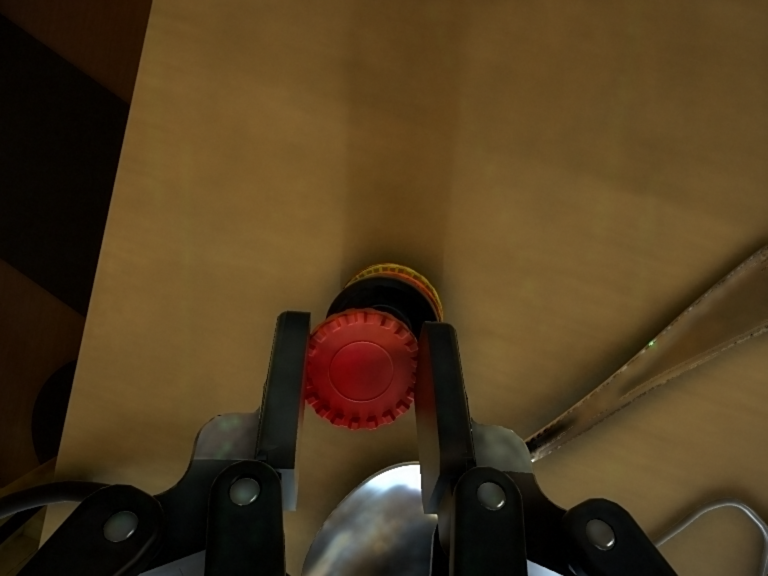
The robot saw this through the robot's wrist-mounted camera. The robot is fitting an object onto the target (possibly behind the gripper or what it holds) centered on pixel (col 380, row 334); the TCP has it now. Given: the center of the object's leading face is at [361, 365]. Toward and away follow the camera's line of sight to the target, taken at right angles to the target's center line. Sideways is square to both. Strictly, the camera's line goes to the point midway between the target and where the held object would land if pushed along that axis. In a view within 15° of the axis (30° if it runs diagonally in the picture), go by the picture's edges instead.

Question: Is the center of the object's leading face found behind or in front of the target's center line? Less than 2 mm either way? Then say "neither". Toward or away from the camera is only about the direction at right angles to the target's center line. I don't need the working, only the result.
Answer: behind

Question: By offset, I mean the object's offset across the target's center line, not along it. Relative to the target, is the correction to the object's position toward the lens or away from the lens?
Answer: Toward the lens

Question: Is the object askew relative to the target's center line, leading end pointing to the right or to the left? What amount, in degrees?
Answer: left, 12°

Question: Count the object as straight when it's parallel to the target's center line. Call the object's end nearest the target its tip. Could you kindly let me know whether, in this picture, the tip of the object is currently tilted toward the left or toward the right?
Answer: The tip is tilted toward the left.
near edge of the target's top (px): [407, 282]
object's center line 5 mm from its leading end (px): [362, 373]
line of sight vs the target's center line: 16°
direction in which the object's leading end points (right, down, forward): [-0.08, -0.24, 0.97]
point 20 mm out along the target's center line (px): [369, 355]
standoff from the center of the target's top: 7 mm
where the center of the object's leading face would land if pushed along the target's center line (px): [365, 358]
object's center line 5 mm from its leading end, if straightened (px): [358, 371]
